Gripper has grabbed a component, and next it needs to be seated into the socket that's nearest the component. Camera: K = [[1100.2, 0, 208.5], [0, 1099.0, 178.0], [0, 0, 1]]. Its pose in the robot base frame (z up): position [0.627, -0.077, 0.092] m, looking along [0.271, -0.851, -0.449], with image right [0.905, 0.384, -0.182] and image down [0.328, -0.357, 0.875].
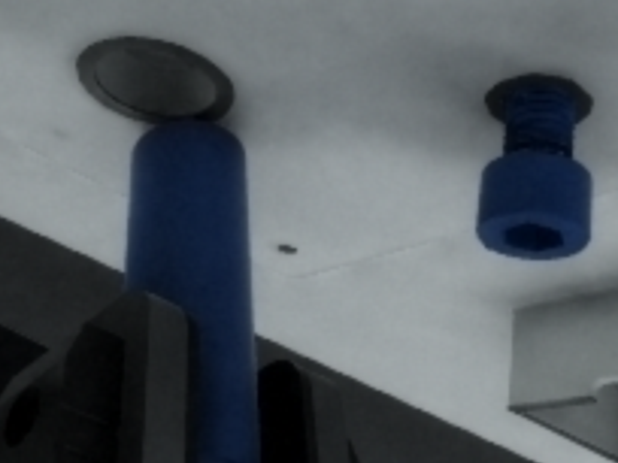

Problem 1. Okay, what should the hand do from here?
Tilt the component's tail end 9° to the left and 17° further from the camera, pivoting on its leading end. Shift the component 6.7 mm to the left and 8.3 mm nearer to the camera. Then guide it straight in.
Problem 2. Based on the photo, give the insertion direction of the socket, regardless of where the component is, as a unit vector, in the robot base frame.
[0.00, 0.00, -1.00]
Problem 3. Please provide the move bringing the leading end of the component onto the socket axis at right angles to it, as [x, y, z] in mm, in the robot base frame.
[-8.6, 6.4, 0.0]
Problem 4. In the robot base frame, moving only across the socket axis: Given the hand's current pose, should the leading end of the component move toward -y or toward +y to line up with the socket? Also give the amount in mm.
+y, 6.4 mm
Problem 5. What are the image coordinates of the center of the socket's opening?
(155, 84)
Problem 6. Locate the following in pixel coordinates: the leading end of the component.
(188, 157)
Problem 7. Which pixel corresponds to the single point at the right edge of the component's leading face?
(245, 164)
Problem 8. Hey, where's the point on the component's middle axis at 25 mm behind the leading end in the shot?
(190, 303)
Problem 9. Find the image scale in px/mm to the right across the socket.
7.5
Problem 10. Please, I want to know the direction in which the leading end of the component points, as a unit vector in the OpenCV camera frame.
[-0.02, -0.73, 0.68]
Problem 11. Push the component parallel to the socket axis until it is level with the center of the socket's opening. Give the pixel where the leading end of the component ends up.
(195, 125)
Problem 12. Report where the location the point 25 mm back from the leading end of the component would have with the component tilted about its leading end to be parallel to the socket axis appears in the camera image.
(151, 325)
